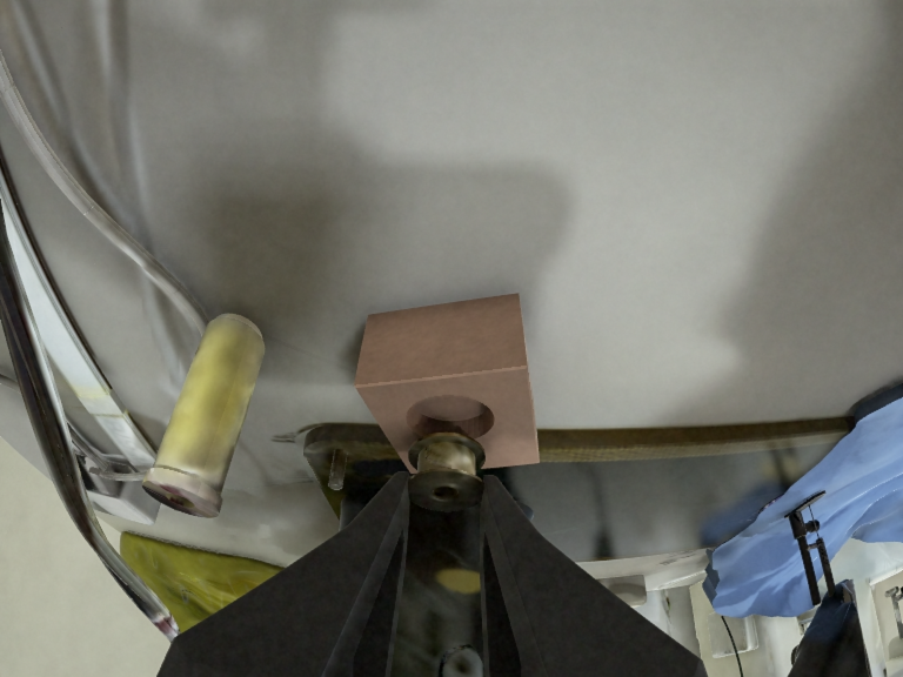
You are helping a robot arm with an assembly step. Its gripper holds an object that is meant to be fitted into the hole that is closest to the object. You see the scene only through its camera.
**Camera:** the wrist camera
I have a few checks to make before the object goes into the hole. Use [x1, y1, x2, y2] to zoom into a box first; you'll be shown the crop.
[350, 340, 540, 530]
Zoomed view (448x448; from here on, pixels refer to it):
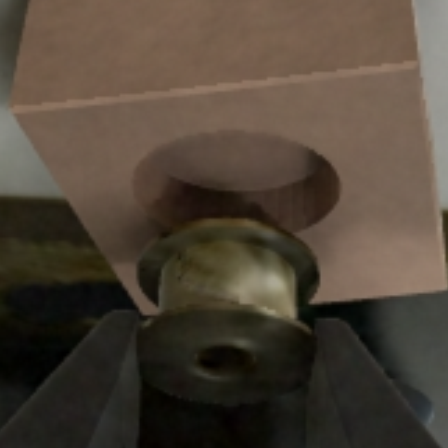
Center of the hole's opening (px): (235, 190)
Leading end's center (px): (228, 273)
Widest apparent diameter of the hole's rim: 209 px
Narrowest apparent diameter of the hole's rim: 110 px
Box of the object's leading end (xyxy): [137, 218, 319, 321]
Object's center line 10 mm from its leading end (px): (225, 348)
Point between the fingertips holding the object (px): (225, 357)
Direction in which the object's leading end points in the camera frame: [0.02, -0.65, 0.76]
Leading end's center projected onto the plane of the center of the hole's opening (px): (229, 232)

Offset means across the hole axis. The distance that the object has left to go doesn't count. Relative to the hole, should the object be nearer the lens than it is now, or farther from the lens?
Nearer

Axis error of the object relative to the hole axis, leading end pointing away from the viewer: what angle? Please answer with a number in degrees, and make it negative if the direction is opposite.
+7

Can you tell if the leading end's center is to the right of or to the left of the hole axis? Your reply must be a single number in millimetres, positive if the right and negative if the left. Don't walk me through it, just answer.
-0.5
